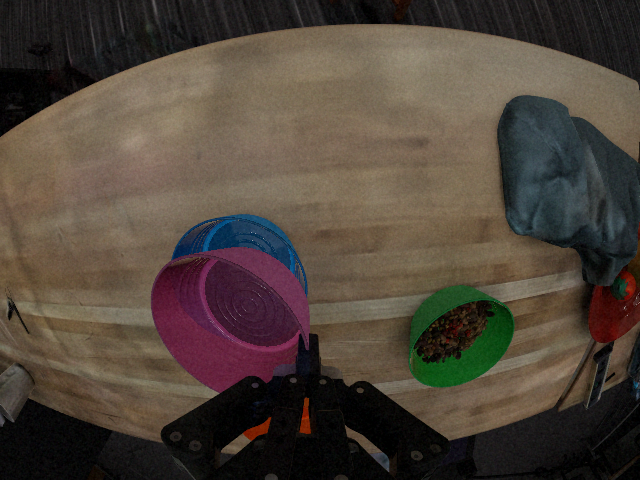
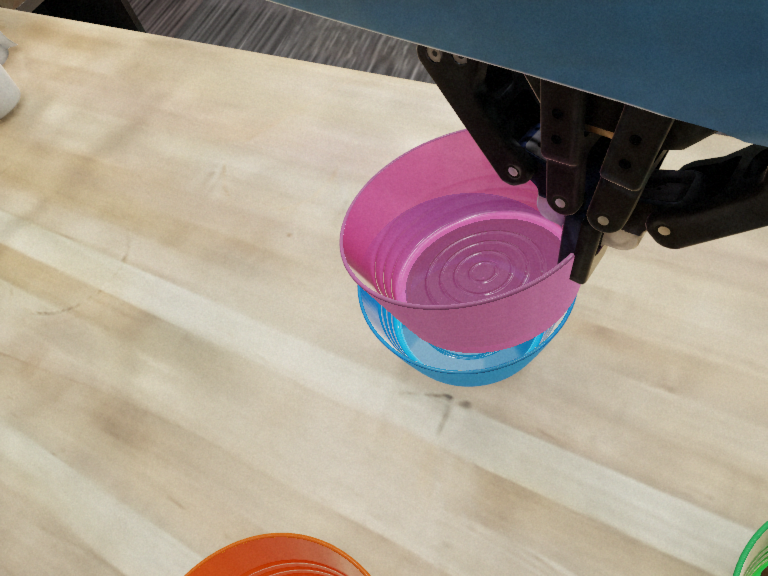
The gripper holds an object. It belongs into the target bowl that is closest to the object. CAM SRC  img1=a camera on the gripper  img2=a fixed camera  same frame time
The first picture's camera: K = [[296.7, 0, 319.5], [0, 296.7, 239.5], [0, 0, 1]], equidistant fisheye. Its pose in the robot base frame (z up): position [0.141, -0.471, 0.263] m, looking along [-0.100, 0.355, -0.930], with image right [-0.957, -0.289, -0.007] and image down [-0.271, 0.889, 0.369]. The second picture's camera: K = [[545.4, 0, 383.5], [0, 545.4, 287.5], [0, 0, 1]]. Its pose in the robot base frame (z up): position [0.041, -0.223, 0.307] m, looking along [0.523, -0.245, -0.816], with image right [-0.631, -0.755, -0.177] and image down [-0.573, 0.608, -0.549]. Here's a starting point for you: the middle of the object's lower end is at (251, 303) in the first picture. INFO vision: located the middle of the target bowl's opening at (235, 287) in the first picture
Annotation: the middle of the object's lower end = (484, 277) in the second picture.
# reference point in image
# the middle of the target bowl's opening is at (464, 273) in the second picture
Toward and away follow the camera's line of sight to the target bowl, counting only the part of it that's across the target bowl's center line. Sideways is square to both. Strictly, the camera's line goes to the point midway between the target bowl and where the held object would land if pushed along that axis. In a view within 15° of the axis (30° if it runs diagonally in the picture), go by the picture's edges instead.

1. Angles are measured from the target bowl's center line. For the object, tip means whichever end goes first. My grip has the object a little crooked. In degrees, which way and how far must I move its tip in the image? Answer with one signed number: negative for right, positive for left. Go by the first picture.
12°
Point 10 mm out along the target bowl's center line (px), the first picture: (232, 293)
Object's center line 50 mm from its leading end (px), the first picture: (220, 341)
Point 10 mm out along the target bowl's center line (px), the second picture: (463, 262)
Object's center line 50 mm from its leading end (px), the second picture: (461, 203)
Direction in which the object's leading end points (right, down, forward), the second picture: [0.33, 0.64, 0.69]
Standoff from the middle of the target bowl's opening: 13.9 mm
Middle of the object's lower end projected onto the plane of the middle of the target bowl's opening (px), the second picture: (485, 291)
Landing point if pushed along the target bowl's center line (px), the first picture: (254, 293)
